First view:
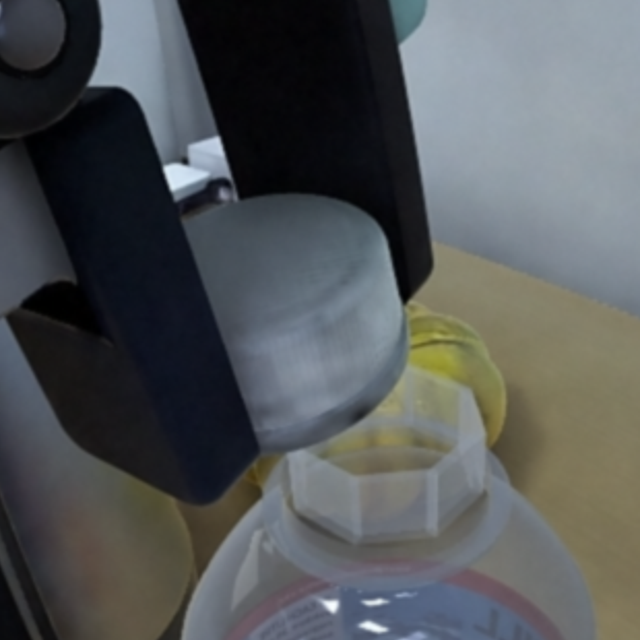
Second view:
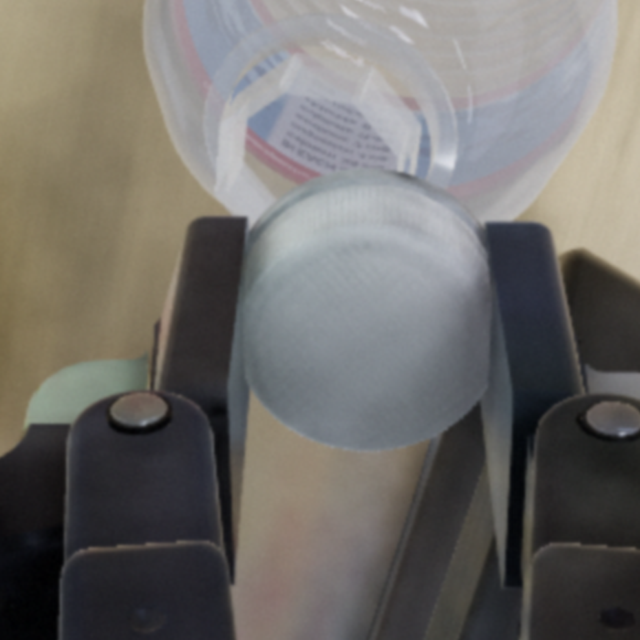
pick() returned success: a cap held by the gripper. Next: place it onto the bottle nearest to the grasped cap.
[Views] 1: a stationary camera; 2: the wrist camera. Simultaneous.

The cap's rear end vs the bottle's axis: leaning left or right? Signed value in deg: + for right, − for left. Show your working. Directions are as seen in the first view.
Leading end at (273, 357)
10 mm back along its center line: (250, 280)
If it were straight, that would be at (261, 271)
The difference has a component of 11.2 px left
At about 10.14 px/mm, that's 11.2 / 10.14 = 1.1 mm
Its rear end leans asin(1.1 / 10) = 6° that way, so its leading end points right
=> -6
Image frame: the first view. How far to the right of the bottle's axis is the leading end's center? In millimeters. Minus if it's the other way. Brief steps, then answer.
Leading end at (273, 357), bottle at (383, 418)
Gap along the axis ≈ 10.2 mm
Pushed straight on, it lands at (284, 434)
Its miss has a component of 100.1 px left
Scale that way ≈ 8.87 px/mm
Offset = 100.1 / 8.87 = 11.3 mm
=> -11.3
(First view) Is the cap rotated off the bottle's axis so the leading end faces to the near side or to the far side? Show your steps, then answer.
Leading end at (273, 357)
10 mm back along its center line: (250, 280)
If it were straight, that would be at (261, 271)
The difference has a component of 6.1 px to the near side
At about 4.28 px/mm, that's 6.1 / 4.28 = 1.4 mm
Its rear end leans asin(1.4 / 10) = 8° that way, so its leading end points to the far side
=> Far side
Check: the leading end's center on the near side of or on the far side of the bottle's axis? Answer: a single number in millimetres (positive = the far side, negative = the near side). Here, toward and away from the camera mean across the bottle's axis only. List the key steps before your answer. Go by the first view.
The first view: leading end at (273, 357), bottle at (383, 418)
The second view: leading end at (367, 286), bottle at (311, 175)
Let g be the gap along the axis, d the offset away from the first view's camera, and s the offset to the right in the first view
s ≈ -11.3 mm
In the first view it looks 7.0 mm out along the axis: 0.81 g + 0.58 d + 0.04 s = 7.0
In the second view it looks 10.5 mm across the axis (right is positive): -0.48 d - 0.88 s = 10.5
Solving: g = 10.0 mm, d = -1.2 mm
=> -1.2
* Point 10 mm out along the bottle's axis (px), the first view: (379, 342)
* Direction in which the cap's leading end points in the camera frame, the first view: [0.26, 0.71, 0.65]
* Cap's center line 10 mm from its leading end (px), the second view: (368, 333)
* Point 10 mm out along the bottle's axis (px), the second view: (293, 215)
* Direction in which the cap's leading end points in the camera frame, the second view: [0.01, -0.42, 0.91]
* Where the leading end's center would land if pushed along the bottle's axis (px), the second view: (381, 243)
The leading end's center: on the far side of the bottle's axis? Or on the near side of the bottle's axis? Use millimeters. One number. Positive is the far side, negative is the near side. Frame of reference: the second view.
4.8
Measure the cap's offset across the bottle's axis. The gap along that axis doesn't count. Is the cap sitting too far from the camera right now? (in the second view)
Yes
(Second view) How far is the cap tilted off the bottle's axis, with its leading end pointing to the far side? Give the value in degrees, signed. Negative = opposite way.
4
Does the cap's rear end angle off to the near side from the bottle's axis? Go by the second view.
Yes
